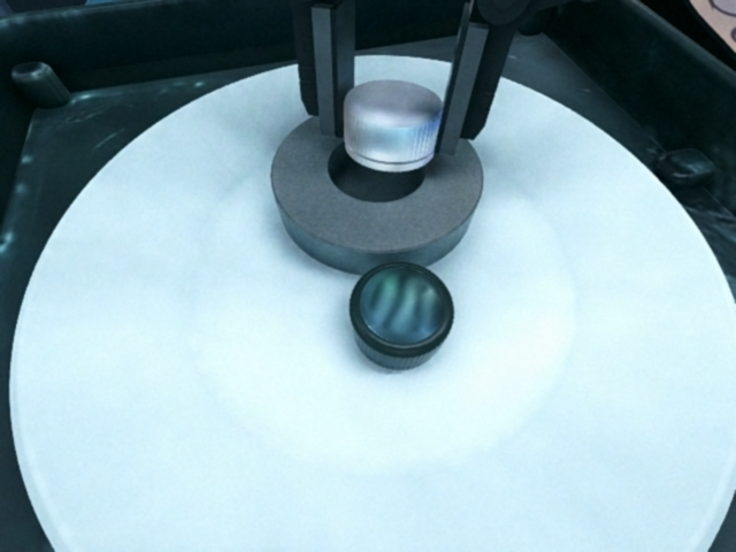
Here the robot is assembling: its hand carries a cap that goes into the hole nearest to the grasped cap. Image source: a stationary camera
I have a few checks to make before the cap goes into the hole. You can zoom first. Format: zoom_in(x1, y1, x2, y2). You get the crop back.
zoom_in(300, 20, 540, 260)
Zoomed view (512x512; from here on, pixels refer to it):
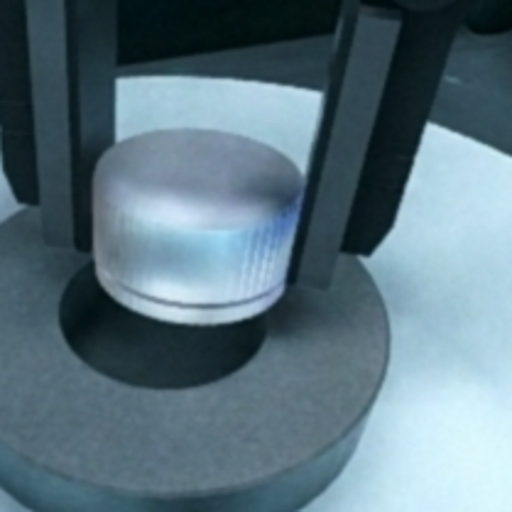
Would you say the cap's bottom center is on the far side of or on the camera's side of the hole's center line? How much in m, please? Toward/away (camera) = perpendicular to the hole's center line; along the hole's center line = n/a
0.0064 m to the far side
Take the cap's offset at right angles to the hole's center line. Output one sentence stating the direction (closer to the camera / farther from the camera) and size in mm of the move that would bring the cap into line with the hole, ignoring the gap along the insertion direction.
Move it 6.4 mm closer to the camera.
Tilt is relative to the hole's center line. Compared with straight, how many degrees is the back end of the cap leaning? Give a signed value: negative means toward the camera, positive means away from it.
+10°
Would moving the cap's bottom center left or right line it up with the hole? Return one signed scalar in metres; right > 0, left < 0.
-0.0040
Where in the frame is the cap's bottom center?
(190, 271)
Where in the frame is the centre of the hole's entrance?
(164, 310)
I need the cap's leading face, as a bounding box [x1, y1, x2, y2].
[95, 224, 285, 326]
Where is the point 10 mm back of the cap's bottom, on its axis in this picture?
(196, 213)
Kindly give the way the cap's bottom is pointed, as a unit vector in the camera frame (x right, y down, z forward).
[-0.05, 0.65, 0.76]
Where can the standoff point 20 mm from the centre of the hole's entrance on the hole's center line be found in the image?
(169, 204)
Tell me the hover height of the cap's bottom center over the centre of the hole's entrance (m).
0.0030
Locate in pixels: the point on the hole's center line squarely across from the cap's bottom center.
(164, 296)
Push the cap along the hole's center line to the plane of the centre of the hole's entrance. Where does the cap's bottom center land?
(189, 285)
